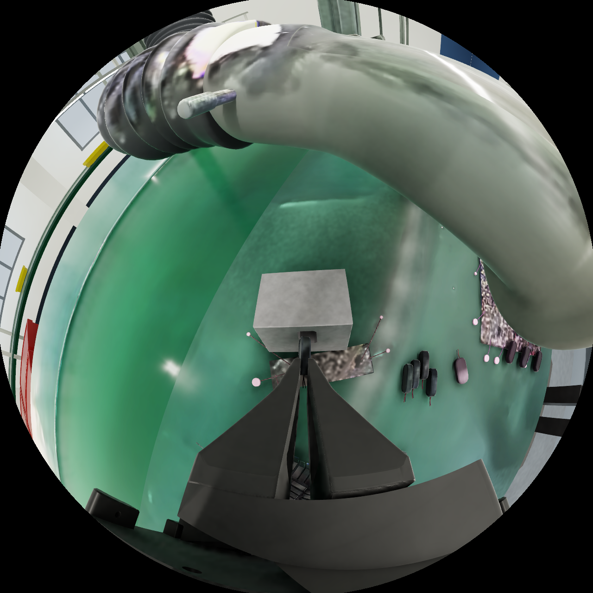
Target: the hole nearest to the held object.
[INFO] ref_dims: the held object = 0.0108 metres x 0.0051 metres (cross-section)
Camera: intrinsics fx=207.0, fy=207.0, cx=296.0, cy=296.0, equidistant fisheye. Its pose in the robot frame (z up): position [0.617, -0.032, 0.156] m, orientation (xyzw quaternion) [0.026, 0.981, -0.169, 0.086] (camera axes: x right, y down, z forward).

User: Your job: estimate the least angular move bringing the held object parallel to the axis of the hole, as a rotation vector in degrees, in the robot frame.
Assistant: [11, -1, 2]

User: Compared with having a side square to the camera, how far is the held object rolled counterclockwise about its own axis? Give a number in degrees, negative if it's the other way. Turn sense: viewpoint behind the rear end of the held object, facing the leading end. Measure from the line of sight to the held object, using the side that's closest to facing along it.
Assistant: -11

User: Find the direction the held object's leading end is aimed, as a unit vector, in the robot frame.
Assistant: [-0.03, -0.99, -0.10]

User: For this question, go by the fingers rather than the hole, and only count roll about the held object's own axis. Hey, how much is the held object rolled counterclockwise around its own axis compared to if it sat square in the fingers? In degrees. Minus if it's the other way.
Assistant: -10

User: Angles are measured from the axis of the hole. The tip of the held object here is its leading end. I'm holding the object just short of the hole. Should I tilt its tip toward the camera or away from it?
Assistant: Away from the camera.

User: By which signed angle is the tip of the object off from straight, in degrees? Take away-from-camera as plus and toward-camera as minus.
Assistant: -11°

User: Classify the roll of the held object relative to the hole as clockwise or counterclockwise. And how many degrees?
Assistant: Clockwise, 16°

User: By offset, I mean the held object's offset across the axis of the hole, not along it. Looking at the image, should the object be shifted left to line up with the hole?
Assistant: No

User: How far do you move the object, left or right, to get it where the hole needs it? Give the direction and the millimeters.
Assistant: 1.7 mm right
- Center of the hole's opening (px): (307, 337)
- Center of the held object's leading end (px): (304, 336)
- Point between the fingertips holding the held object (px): (304, 366)
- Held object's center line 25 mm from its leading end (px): (303, 381)
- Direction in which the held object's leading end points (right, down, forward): [0.03, -0.91, 0.42]
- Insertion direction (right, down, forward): [0.03, -0.80, 0.60]
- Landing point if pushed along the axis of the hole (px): (304, 336)
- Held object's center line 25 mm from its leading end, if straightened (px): (303, 380)
